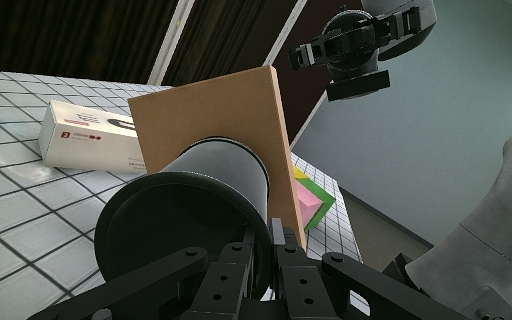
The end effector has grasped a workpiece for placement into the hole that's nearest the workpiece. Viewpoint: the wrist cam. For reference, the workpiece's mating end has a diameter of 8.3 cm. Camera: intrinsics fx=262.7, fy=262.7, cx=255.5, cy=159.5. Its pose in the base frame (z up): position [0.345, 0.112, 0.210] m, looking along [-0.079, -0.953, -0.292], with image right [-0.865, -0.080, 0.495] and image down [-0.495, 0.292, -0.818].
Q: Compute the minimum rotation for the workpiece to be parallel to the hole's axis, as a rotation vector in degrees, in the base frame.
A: [-1, 0, -10]
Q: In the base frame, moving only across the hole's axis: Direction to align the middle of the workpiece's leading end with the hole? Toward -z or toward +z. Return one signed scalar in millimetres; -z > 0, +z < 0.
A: 5
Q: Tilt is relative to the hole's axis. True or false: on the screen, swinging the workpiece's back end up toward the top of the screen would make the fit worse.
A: False
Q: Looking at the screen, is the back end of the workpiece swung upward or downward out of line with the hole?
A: downward
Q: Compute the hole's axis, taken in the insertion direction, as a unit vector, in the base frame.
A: [-0.15, -0.99, 0.00]
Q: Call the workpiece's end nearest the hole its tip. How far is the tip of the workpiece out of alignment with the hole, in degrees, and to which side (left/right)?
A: 9 degrees, left
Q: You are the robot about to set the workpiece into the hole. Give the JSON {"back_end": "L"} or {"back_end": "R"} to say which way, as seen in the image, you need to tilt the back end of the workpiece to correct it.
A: {"back_end": "L"}
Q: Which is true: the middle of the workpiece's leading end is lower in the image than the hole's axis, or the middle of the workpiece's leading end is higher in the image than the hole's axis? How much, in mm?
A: 2 mm higher
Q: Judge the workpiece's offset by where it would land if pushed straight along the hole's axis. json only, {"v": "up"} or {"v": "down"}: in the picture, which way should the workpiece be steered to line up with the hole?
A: {"v": "down"}
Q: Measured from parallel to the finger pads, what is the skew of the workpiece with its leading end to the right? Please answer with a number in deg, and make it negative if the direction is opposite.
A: 0
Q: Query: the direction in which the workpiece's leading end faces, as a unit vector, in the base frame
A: [0.02, -1.00, -0.02]
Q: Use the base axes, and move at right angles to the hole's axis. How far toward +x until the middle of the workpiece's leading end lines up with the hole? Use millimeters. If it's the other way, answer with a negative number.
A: 3
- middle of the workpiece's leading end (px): [220, 186]
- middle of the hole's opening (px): [219, 183]
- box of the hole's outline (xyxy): [175, 136, 266, 227]
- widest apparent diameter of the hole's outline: 96 px
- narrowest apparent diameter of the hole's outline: 86 px
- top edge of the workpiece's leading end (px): [217, 137]
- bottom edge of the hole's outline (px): [220, 227]
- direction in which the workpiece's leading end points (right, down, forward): [0.05, -0.28, 0.96]
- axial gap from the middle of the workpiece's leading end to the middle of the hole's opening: 12 mm
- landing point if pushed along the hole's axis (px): [224, 181]
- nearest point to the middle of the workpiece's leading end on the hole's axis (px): [214, 188]
